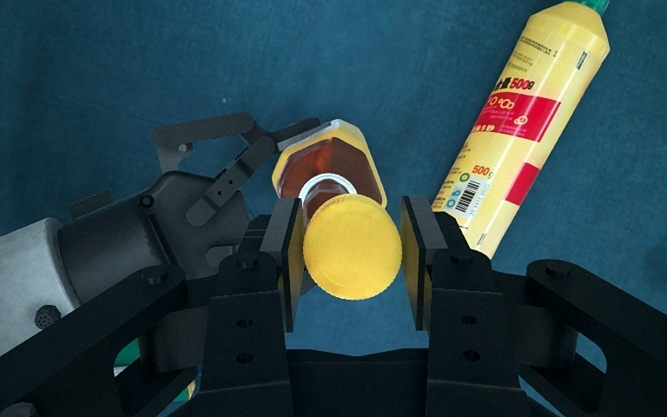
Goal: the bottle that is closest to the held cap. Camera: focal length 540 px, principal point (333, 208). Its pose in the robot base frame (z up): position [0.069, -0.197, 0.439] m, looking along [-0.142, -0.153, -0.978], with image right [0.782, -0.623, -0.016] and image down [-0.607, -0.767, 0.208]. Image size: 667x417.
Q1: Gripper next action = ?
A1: Tilt the held cap's tail end 7° down in the image, pivoting on its leading end. Shift the held cap 9.9 mm left and 7.9 mm down in the image. Then slide it straight on.

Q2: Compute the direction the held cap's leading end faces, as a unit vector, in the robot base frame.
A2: [-0.07, -0.09, -0.99]

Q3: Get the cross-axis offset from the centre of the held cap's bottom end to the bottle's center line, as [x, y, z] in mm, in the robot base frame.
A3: [-12.6, 0.0, 0.0]

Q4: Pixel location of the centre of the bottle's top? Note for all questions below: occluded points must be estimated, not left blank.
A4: (327, 214)

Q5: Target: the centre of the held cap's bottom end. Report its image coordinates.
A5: (353, 239)

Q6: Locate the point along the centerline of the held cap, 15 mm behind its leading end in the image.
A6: (354, 247)

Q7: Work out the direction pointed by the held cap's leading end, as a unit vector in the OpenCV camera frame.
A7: [0.02, -0.09, 1.00]

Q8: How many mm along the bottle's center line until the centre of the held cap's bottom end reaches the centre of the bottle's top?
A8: Unclear when looking along the axis: about 67 to 92 mm. A side view would help.

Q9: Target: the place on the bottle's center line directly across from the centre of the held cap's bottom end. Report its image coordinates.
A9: (322, 263)

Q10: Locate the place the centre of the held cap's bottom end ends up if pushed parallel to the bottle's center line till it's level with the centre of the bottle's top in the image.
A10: (349, 197)

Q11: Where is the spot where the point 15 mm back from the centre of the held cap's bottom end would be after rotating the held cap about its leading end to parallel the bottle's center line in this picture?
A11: (354, 253)
